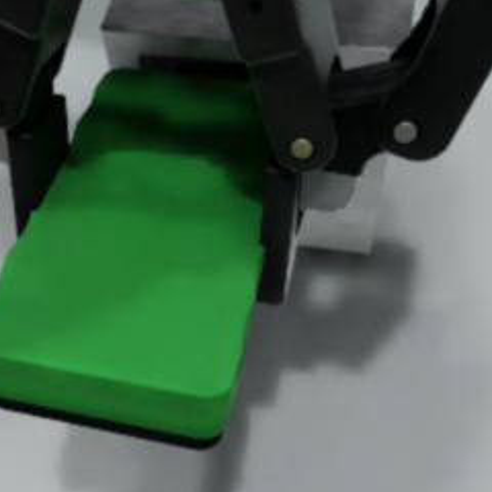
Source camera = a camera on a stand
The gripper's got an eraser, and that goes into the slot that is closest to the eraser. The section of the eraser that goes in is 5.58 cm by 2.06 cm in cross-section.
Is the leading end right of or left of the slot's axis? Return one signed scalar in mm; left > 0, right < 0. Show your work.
Leading end at (204, 105), slot at (253, 96)
Gap along the axis ≈ 8.5 mm
Pushed straight in, it lands at (210, 83)
Its miss has a component of 44.7 px left
Scale that way ≈ 3.5 px/mm
Offset = 44.7 / 3.5 = 12.8 mm
Answer: 12.8
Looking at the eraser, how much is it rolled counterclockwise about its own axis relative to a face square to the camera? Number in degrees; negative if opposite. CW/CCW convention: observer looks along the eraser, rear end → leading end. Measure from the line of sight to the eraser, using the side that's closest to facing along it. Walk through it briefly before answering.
Across its leading end, its midline runs from (119, 95) to (292, 116)
Square to the camera, that would run from (121, 73) to (286, 137)
So it's rolled about 17° counterclockwise
Answer: 17
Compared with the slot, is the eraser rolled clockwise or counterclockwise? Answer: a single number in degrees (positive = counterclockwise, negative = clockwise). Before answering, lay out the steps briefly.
Across its leading end, its midline runs from (119, 95) to (292, 116)
Matched to the slot, that would run from (119, 98) to (293, 114)
So it's rolled about 2° clockwise
Answer: -2
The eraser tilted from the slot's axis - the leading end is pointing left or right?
Right
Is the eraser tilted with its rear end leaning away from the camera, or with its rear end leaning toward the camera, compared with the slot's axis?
Toward
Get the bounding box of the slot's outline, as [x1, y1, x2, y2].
[152, 60, 359, 131]
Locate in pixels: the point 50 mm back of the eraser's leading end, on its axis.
(158, 227)
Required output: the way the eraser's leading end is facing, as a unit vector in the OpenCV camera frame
[0.27, -0.75, 0.60]
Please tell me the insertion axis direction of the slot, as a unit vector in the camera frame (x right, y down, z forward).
[0.24, -0.86, 0.45]
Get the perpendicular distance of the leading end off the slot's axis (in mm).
12.8 mm
